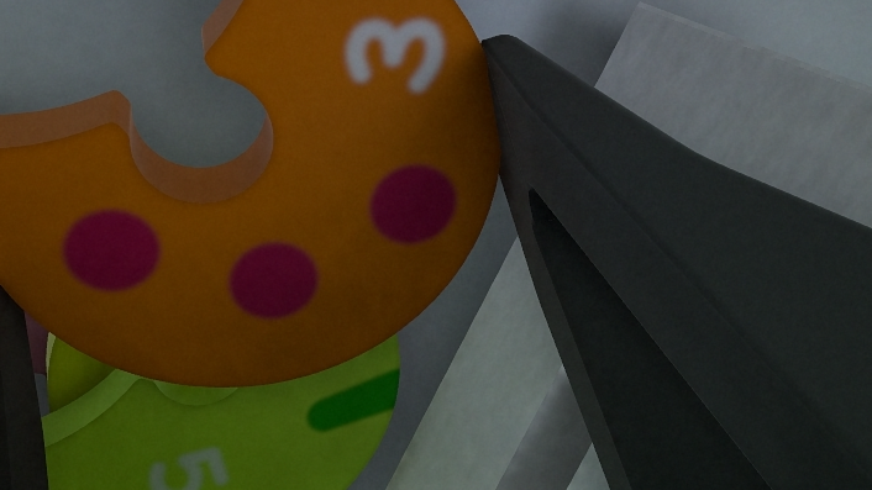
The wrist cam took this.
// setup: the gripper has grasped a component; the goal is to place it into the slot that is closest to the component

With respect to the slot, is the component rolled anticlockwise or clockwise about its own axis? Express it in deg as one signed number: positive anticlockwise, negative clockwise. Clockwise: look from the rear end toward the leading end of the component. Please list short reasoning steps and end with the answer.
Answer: Across its leading end, its midline runs from (371, 337) to (478, 227)
Matched to the slot, that would run from (375, 345) to (473, 220)
So it's rolled about 12° clockwise
Answer: -12

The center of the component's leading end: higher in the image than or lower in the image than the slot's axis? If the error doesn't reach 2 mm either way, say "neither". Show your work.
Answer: Leading end at (424, 283), slot at (609, 341)
Gap along the axis ≈ 31.3 mm
Pushed straight in, it lands at (610, 340)
Its miss has a component of 0.7 px toward the top of the picture
Scale that way ≈ 8.07 px/mm
Offset = 0.7 / 8.07 = 0.1 mm
Answer: neither

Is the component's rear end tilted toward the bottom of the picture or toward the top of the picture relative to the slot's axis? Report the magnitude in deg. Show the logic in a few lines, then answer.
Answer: Leading end at (424, 283)
30 mm back along its center line: (194, 116)
If it were straight, that would be at (171, 205)
The difference has a component of 93.6 px toward the top of the picture
At about 11.09 px/mm, that's 93.6 / 11.09 = 8.4 mm
Its rear end leans asin(8.4 / 30) = 16° that way, so its leading end points toward the bottom of the picture
Answer: up, 16°

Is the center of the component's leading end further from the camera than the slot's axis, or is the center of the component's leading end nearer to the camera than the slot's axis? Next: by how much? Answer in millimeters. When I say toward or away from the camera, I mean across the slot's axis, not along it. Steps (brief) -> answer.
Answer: Leading end at (424, 283), slot at (609, 341)
Gap along the axis ≈ 31.3 mm
Pushed straight in, it lands at (610, 340)
Its miss has a component of 0.6 px nearer to the camera
Scale that way ≈ 6.18 px/mm
Offset = 0.6 / 6.18 = 0.1 mm
Answer: nearer, 0.1 mm

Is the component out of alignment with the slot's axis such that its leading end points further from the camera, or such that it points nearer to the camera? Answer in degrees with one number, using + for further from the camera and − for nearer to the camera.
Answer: -9

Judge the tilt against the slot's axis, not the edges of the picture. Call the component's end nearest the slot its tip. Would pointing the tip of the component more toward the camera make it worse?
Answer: Yes
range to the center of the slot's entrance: 13.9 cm
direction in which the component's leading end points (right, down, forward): [0.69, 0.54, 0.49]
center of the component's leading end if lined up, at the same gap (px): (423, 283)
